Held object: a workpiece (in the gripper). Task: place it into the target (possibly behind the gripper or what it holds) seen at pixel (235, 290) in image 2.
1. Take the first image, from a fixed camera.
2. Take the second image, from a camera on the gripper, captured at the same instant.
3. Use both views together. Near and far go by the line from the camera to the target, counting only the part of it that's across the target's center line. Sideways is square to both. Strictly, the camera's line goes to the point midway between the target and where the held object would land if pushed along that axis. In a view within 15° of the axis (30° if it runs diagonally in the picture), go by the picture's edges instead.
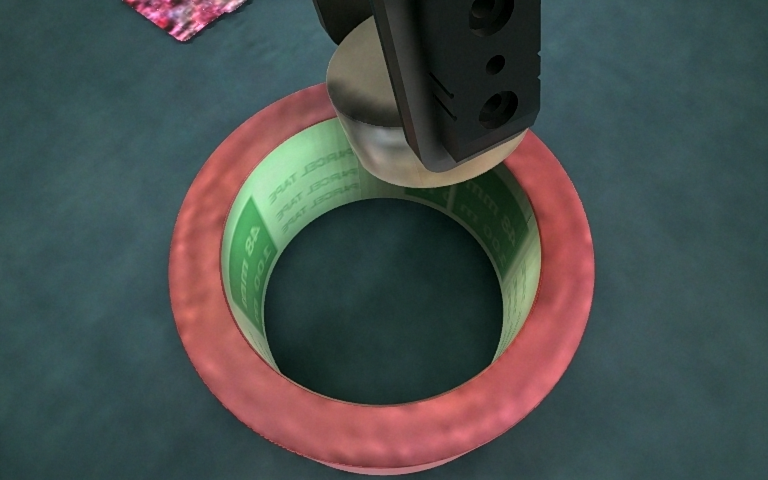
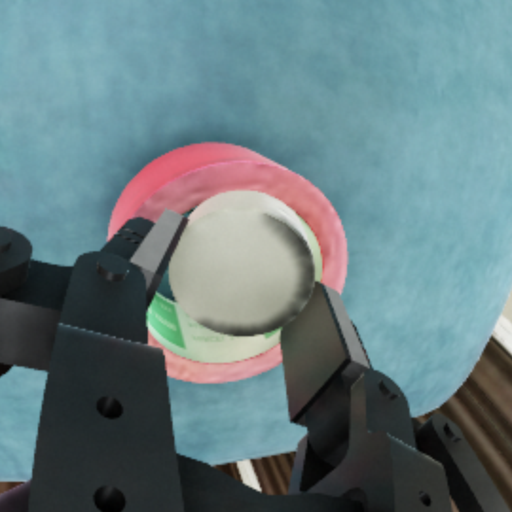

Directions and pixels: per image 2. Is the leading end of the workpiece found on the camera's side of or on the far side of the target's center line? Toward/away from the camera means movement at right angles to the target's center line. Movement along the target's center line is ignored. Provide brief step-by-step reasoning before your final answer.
Image 2: leading end at (243, 251), target at (235, 290)
Image 1: leading end at (438, 119), target at (380, 240)
Let g be the gap along the axis, d the offset away from image 2's camera, and s the offset to the right in image 2
s ≈ 9.3 mm
In image 2 it looks -9.5 mm out along the axis: 0.57 g + 0.82 d - 0.05 s = -9.5
In image 1 it looks 26.2 mm out along the axis: 0.41 g - 0.89 d - 0.2 s = 26.2
Solving: g = 17.7 mm, d = -23.4 mm
=> Camera's side

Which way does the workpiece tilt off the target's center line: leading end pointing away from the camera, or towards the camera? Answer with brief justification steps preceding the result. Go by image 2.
Leading end at (243, 251)
10 mm back along its center line: (242, 265)
If it were straight, that would be at (253, 265)
The difference has a component of 4.3 px towards the camera
At about 2.91 px/mm, that's 4.3 / 2.91 = 1.5 mm
Its rear end leans asin(1.5 / 10) = 9° that way, so its leading end points away from the camera
=> Away

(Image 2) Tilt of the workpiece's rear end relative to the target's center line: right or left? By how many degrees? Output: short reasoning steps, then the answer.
Leading end at (243, 251)
10 mm back along its center line: (242, 265)
If it were straight, that would be at (253, 265)
The difference has a component of 9.5 px left
At about 3.44 px/mm, that's 9.5 / 3.44 = 2.8 mm
Its rear end leans asin(2.8 / 10) = 16° that way, so its leading end points right
=> Left, 16 degrees
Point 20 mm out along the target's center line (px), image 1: (378, 199)
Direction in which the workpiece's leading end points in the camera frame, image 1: [0.26, 0.57, 0.78]
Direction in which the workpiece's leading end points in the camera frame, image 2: [0.06, -0.56, 0.83]
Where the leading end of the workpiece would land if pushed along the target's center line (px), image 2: (228, 231)
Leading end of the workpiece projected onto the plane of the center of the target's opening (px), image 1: (433, 162)
